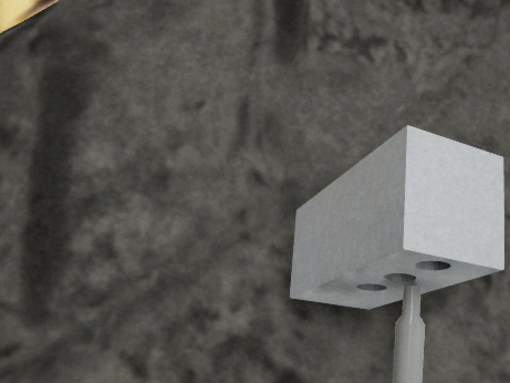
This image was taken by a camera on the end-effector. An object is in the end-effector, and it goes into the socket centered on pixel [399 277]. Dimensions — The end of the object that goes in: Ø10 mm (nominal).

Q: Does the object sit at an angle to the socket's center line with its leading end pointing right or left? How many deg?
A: 1° right
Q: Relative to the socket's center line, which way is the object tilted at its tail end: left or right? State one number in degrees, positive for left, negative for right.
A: 1
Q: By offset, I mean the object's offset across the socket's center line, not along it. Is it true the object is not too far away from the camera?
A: No
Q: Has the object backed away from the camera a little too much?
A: Yes
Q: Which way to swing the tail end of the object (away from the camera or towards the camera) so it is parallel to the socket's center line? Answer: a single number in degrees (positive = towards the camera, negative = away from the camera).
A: 13
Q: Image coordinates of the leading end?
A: (412, 285)
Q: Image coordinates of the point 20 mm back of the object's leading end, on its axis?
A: (409, 344)
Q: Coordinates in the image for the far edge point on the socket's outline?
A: (399, 281)
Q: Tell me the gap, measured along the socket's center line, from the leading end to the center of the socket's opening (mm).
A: 1.3
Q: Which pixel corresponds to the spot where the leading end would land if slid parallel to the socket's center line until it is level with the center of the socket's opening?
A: (412, 281)
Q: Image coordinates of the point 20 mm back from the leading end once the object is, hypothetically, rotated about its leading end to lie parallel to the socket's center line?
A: (410, 343)
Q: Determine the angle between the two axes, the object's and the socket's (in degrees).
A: 14
